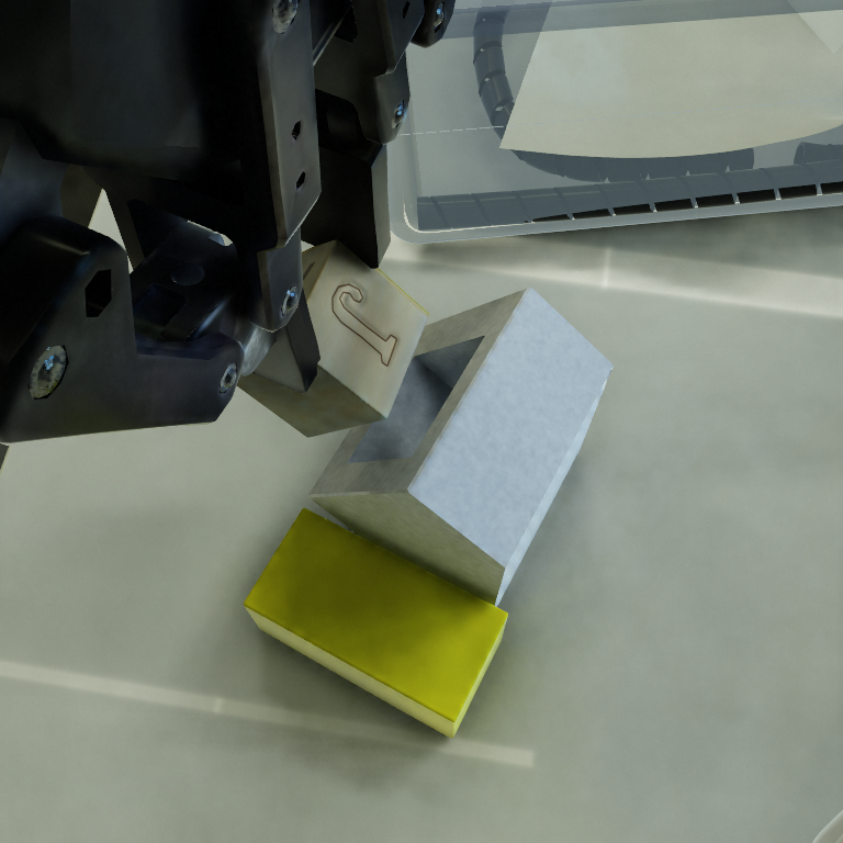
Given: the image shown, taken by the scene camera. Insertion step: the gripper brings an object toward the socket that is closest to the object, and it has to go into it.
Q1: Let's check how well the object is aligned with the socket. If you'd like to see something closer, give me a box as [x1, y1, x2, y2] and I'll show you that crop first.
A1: [260, 300, 530, 570]
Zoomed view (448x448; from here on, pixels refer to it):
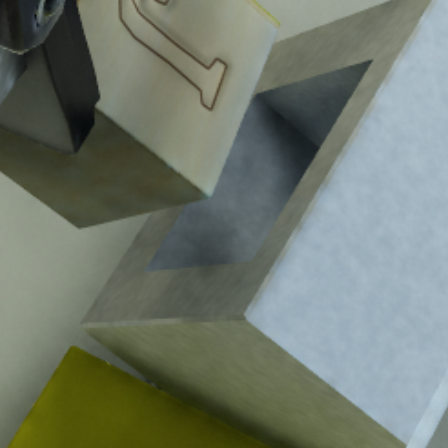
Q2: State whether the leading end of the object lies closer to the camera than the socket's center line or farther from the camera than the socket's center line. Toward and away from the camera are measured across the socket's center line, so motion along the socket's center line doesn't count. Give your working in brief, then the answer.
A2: Leading end at (179, 129), socket at (254, 169)
Gap along the axis ≈ 13.2 mm
Pushed straight in, it lands at (246, 185)
Its miss has a component of 4.4 px closer to the camera
Scale that way ≈ 2.25 px/mm
Offset = 4.4 / 2.25 = 2.0 mm
Answer: Closer
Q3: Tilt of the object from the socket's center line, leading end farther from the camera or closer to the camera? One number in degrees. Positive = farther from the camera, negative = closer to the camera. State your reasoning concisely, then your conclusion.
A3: Leading end at (179, 129)
10 mm back along its center line: (129, 87)
If it were straight, that would be at (125, 85)
The difference has a component of 3.0 px closer to the camera
At about 1.68 px/mm, that's 3.0 / 1.68 = 1.8 mm
Its rear end leans asin(1.8 / 10) = 10° that way, so its leading end points farther from the camera
Answer: 10
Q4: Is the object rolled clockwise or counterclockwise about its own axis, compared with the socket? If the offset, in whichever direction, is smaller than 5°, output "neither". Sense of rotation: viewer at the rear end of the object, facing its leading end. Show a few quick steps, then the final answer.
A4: Across its leading end, its midline runs from (141, 216) to (214, 47)
Matched to the socket, that would run from (128, 218) to (227, 43)
So it's rolled about 12° counterclockwise
Answer: Counterclockwise
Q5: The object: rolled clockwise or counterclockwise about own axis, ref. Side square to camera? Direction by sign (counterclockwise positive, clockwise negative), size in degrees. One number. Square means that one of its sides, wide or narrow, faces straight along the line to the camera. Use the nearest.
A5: 35
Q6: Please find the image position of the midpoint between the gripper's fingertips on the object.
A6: (75, 1)
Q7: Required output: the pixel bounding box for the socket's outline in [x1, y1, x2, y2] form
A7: [141, 56, 375, 274]
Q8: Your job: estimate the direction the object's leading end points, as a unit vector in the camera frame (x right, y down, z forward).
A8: [0.66, 0.56, 0.51]
